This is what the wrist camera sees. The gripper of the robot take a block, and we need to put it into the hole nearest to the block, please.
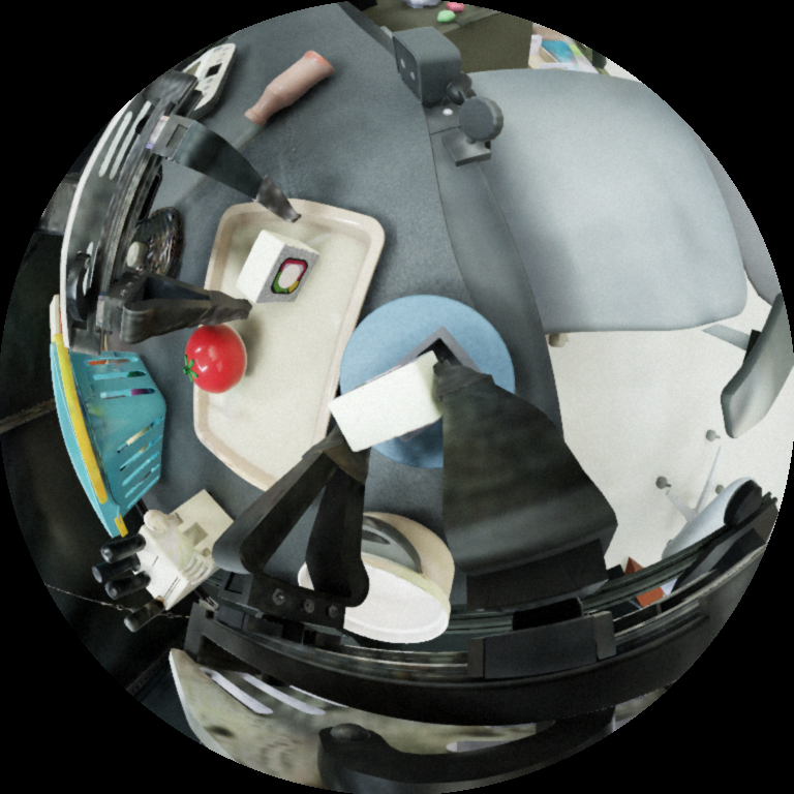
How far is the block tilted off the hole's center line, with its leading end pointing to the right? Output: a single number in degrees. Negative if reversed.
3

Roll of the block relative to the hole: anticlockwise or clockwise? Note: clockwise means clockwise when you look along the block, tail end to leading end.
Clockwise

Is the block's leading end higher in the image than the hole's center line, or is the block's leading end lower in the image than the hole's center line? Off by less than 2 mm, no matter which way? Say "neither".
neither

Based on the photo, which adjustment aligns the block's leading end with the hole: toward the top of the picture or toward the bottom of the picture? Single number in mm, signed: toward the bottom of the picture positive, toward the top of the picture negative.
1

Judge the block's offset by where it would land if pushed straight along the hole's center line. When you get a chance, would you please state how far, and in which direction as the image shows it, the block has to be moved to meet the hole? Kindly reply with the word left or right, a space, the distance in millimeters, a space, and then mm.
right 6 mm

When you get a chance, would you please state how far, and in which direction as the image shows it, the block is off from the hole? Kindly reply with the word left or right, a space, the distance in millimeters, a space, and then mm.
left 6 mm
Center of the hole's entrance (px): (422, 388)
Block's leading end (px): (407, 387)
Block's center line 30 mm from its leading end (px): (383, 408)
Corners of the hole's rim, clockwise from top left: (372, 393), (438, 335), (477, 382), (407, 434)
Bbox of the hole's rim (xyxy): [372, 335, 477, 434]
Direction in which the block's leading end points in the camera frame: [0.30, -0.27, 0.91]
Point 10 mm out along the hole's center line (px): (418, 393)
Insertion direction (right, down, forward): [0.26, -0.27, 0.93]
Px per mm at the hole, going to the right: 2.1
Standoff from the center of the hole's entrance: 6 mm
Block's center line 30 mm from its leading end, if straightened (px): (387, 407)
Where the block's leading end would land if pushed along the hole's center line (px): (410, 384)
